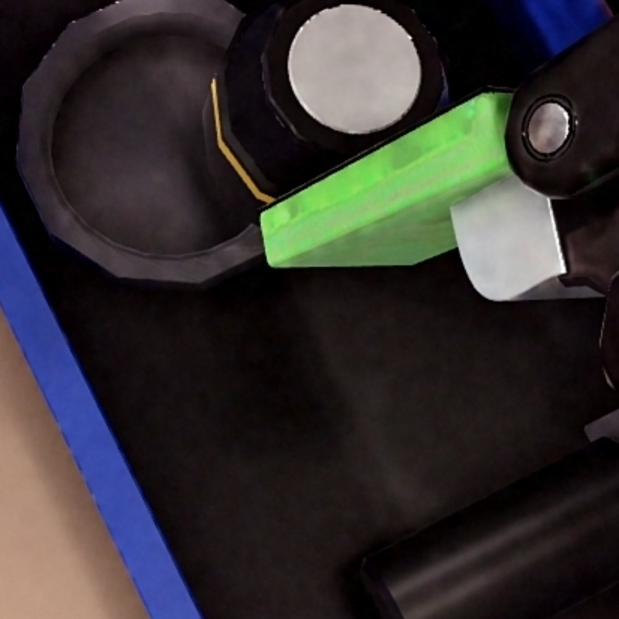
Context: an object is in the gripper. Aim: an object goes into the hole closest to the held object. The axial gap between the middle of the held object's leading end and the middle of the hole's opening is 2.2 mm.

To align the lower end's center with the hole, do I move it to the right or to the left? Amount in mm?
18.1 mm left
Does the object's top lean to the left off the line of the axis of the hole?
no
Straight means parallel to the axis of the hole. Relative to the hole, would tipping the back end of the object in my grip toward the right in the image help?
No
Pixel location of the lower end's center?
(314, 136)
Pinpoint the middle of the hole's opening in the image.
(170, 134)
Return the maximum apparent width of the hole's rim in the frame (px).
251
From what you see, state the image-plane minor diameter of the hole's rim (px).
238
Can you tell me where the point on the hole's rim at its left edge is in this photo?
(44, 120)
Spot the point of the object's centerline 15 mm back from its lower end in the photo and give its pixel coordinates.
(338, 97)
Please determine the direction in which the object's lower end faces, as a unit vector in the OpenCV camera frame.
[-0.16, 0.19, 0.97]
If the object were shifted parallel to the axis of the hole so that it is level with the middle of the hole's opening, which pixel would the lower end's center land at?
(313, 141)
